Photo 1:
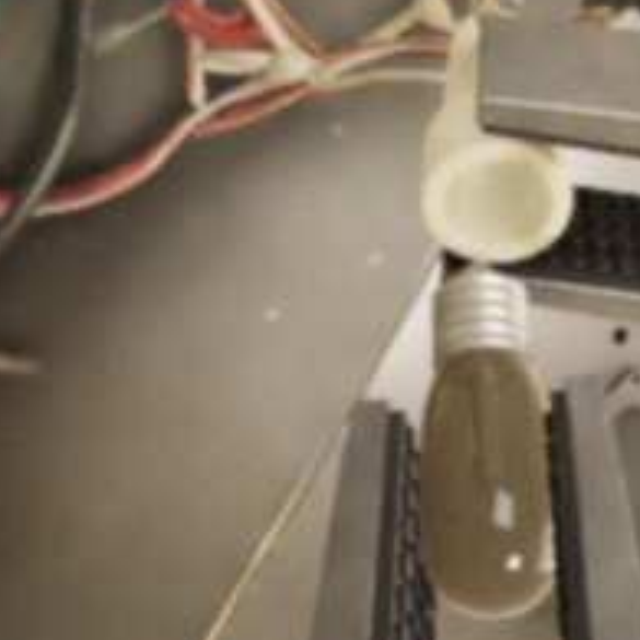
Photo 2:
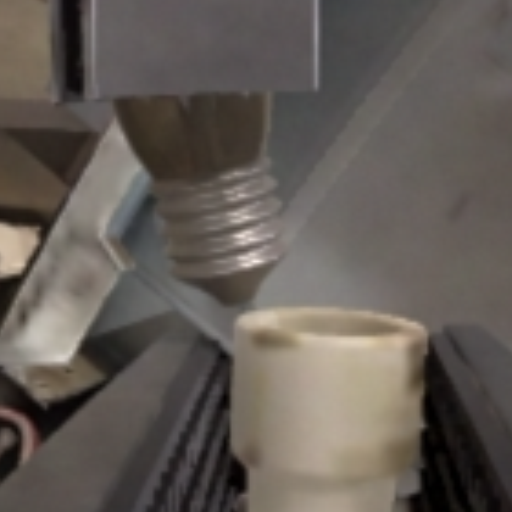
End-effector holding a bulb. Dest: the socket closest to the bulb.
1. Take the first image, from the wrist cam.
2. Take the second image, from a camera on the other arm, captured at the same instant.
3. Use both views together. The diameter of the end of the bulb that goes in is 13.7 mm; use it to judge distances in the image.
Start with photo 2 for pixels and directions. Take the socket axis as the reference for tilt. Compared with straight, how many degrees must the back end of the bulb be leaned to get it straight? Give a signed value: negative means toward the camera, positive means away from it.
+5°

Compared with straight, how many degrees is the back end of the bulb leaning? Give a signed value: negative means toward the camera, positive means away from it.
-5°

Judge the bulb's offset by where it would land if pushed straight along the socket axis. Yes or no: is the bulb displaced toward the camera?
No

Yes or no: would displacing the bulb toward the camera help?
Yes
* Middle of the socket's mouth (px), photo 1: [496, 206]
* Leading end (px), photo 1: [477, 268]
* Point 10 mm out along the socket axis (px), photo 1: [497, 254]
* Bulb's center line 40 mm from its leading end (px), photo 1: [494, 561]
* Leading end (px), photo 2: [239, 302]
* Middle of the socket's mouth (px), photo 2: [331, 322]
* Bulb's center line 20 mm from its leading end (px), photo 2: [199, 129]
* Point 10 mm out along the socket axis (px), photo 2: [337, 233]
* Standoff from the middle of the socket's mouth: 1.6 mm
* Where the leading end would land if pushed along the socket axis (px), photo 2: [238, 316]
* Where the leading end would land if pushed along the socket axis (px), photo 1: [477, 261]

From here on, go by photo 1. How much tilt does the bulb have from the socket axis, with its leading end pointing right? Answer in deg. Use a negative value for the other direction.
-3
